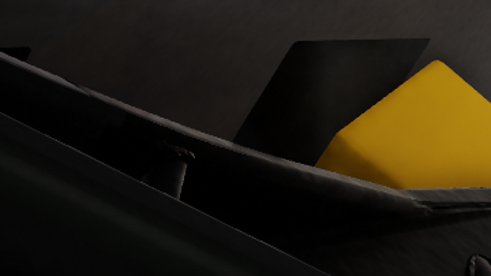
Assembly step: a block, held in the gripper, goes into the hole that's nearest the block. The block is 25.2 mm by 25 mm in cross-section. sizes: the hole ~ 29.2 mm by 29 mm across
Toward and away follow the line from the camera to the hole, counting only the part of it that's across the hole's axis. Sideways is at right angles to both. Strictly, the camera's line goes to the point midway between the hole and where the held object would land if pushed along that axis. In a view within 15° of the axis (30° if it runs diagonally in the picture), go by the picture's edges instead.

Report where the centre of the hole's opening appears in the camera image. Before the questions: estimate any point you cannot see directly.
[311, 127]
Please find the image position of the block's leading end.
[345, 156]
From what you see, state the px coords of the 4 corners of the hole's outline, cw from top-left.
[294, 40], [432, 37], [325, 200], [179, 224]
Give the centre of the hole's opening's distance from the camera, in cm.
21.6 cm
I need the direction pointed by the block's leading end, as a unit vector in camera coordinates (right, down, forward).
[-0.76, -0.65, 0.06]
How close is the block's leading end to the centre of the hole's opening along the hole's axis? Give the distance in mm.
6.2 mm
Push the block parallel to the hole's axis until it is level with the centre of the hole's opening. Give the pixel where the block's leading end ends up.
[314, 125]
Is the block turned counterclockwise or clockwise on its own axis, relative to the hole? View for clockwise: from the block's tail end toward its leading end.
Counterclockwise
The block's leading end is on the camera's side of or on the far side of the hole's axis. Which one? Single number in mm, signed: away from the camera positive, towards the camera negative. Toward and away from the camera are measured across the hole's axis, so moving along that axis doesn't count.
+0.3
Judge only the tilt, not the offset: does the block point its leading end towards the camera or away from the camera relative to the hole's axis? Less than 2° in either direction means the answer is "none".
Towards
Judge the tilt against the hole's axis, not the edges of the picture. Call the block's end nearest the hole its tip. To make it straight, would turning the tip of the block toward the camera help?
No
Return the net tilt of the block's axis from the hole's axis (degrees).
16°
